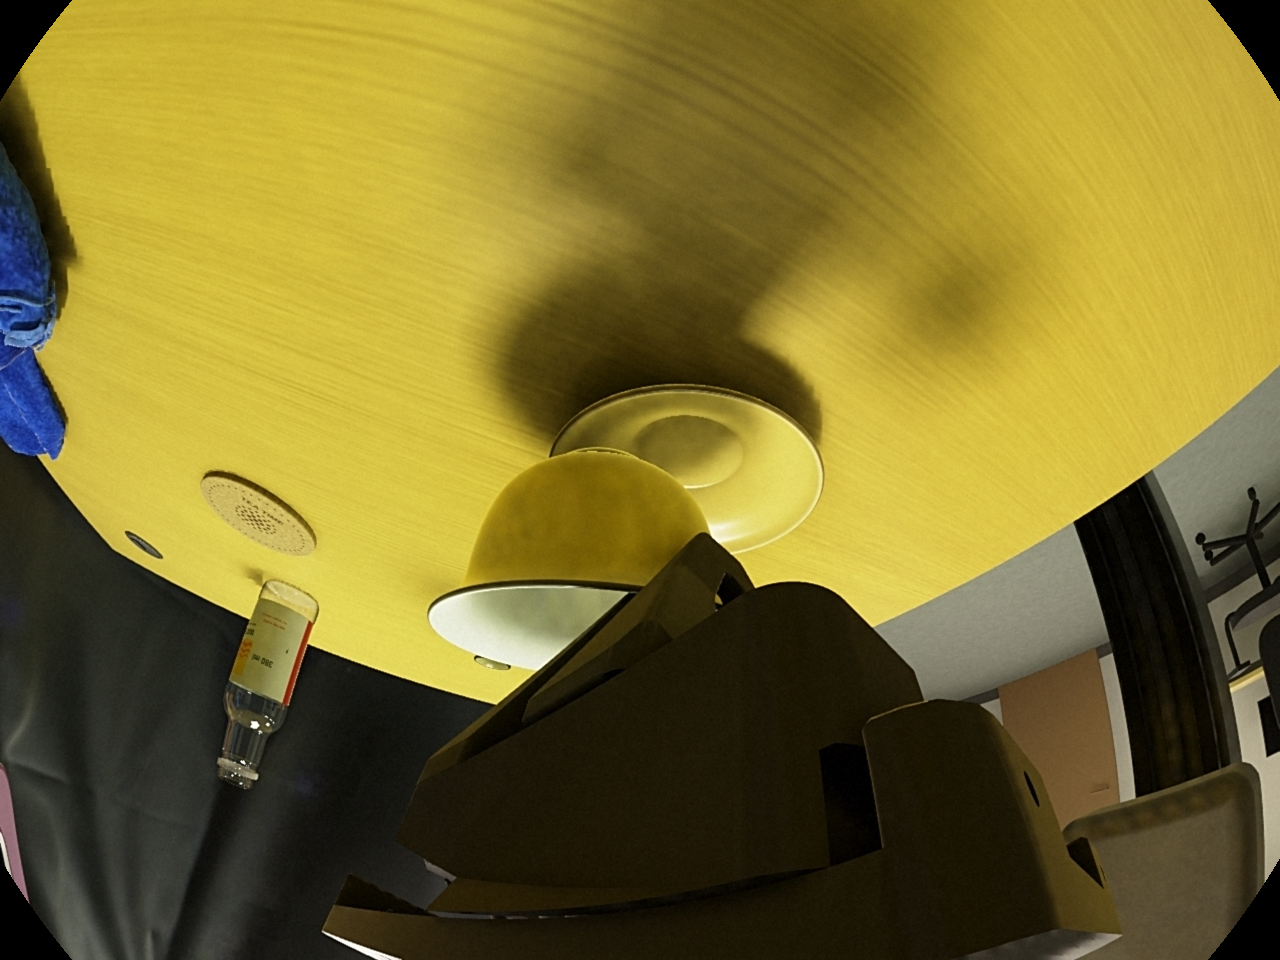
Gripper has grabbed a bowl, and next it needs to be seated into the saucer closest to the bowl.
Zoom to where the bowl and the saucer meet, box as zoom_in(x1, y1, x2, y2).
zoom_in(310, 70, 1030, 790)
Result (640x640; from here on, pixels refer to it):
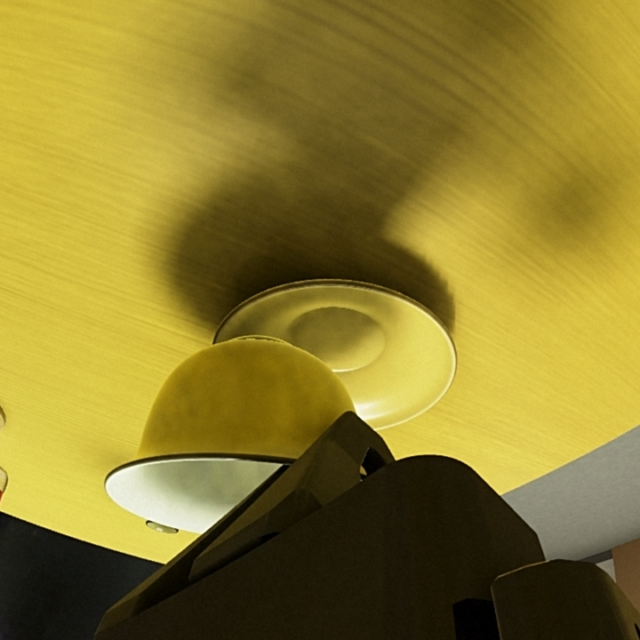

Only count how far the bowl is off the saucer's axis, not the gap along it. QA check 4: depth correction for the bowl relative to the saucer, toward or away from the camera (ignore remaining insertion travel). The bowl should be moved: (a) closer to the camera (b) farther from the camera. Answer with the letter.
b

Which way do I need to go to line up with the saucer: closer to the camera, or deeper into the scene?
Deeper into the scene.

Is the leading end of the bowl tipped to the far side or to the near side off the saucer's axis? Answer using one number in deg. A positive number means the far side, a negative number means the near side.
-3

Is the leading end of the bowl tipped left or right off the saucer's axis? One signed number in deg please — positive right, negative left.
-5

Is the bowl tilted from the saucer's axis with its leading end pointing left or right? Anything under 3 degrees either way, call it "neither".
left

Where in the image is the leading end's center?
(258, 362)

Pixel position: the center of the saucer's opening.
(333, 374)

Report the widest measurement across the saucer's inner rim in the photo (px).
235

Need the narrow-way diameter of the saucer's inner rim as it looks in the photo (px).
143

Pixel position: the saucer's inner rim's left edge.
(216, 361)

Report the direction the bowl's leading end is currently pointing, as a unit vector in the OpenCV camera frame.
[0.01, -0.83, 0.55]

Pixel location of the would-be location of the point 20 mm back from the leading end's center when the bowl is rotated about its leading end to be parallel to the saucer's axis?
(250, 408)

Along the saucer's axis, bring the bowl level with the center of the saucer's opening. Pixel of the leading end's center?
(260, 353)

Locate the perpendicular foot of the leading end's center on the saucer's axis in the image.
(333, 383)

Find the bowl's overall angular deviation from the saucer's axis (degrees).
6
